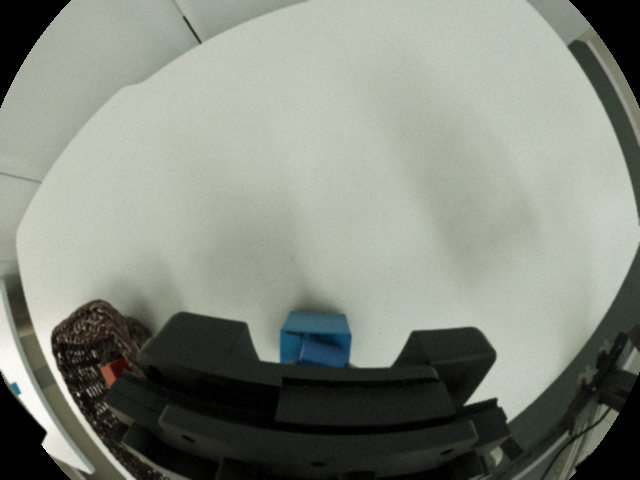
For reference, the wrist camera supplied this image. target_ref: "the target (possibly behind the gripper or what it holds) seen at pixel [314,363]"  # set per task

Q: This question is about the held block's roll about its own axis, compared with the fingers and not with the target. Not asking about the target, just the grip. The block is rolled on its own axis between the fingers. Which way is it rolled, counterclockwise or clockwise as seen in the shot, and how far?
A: Clockwise, 11.5°
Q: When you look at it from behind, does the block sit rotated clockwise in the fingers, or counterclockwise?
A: clockwise
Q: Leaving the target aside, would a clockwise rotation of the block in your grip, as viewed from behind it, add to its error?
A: Yes
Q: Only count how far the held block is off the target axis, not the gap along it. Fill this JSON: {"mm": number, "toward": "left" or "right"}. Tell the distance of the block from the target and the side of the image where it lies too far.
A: {"mm": 4, "toward": "right"}
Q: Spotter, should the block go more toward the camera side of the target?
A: No
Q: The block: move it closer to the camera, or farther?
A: Farther
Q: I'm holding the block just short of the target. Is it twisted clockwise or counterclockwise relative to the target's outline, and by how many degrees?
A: Clockwise, 11.8 degrees.
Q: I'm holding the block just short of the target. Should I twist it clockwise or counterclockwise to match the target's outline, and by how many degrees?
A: Counterclockwise, 11.8 degrees.
